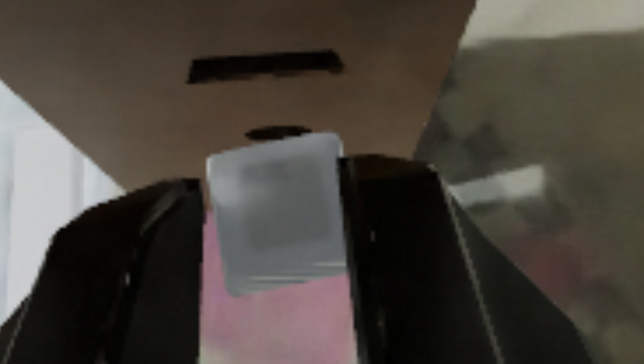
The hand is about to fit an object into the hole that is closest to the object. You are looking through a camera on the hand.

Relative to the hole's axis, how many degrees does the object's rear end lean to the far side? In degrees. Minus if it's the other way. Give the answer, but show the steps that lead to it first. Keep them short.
If it were straight, the object would be seen about 78° from end-on
It's seen about 74° from end-on
Its rear end leans 78 - 74 = 4° to the near side, so its leading end points to the far side
So: -4

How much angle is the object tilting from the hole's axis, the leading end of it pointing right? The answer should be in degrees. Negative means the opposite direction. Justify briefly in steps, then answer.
Leading end at [270, 137]
10 mm back along its center line: [286, 223]
If it were straight, that would be at [274, 225]
The difference has a component of 12.4 px right
At about 8.91 px/mm, that's 12.4 / 8.91 = 1.4 mm
Its rear end leans asin(1.4 / 10) = 8° that way, so its leading end points left
So: -8
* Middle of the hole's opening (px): [265, 67]
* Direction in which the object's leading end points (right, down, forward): [-0.19, -0.87, 0.45]
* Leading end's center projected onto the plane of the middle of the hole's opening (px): [267, 68]
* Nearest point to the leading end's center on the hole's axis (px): [268, 136]
